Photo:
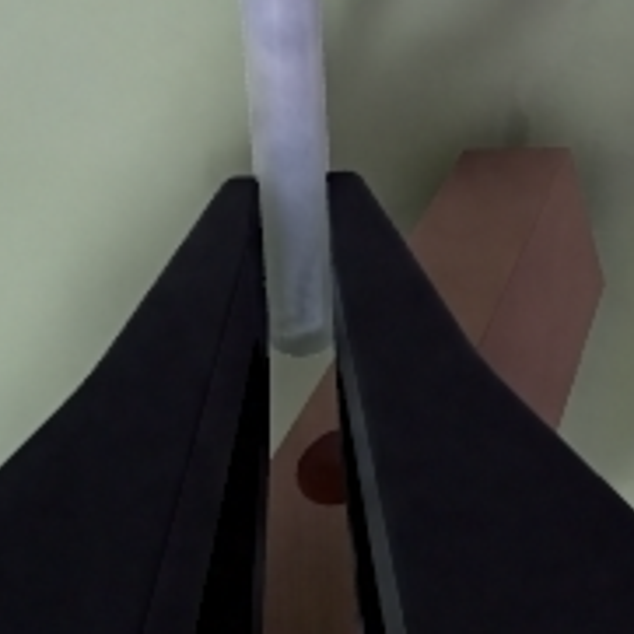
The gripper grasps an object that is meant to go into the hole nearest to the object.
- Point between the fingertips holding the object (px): (296,219)
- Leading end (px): (303,343)
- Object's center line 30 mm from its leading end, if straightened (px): (201,92)
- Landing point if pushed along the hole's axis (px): (360,485)
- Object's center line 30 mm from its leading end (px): (284,68)
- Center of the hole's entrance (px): (340,464)
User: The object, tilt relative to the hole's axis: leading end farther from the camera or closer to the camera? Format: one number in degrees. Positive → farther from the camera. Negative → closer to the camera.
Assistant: -1
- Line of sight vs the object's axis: 56°
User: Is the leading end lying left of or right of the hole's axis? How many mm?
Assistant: Right, 1.2 mm
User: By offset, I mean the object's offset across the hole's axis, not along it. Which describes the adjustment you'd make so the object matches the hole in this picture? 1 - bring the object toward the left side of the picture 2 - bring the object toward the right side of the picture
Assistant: 1
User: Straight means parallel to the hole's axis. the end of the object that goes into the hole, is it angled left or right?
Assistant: left
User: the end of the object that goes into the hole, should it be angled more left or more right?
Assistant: right
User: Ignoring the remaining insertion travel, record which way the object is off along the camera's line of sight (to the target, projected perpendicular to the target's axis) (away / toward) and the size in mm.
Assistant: Toward, 4.0 mm
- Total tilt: 16°
